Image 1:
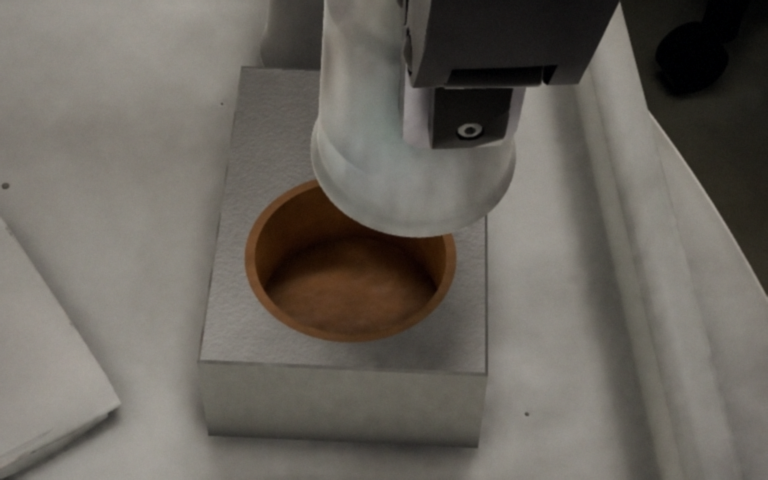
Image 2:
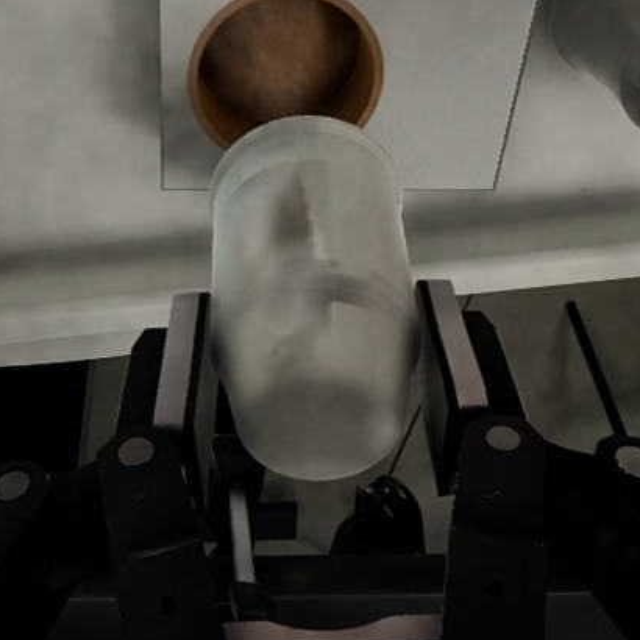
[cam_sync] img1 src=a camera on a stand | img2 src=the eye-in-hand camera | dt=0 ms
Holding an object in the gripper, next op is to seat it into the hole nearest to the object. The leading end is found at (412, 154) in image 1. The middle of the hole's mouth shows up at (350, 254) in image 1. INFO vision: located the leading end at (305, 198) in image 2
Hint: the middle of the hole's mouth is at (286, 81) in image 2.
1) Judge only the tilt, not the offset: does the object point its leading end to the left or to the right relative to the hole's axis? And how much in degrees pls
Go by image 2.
right, 4.9 degrees
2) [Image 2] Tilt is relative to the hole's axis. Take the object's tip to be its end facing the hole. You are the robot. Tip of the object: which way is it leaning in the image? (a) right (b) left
a
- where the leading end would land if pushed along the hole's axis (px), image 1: (408, 251)
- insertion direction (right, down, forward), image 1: [-0.02, 0.62, 0.79]
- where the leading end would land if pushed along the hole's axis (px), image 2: (289, 129)
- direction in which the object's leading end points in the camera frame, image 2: [-0.01, -0.62, 0.78]
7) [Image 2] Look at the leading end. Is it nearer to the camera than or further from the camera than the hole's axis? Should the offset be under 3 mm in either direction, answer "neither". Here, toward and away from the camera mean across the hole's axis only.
further
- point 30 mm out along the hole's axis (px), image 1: (350, 170)
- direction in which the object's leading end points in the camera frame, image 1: [-0.05, 0.55, 0.83]
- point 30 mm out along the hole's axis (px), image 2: (300, 138)
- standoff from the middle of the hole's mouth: 34 mm
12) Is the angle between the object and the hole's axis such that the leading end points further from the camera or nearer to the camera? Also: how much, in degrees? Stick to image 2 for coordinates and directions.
nearer, 0.7 degrees
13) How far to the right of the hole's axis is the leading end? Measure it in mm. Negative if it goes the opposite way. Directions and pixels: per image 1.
13
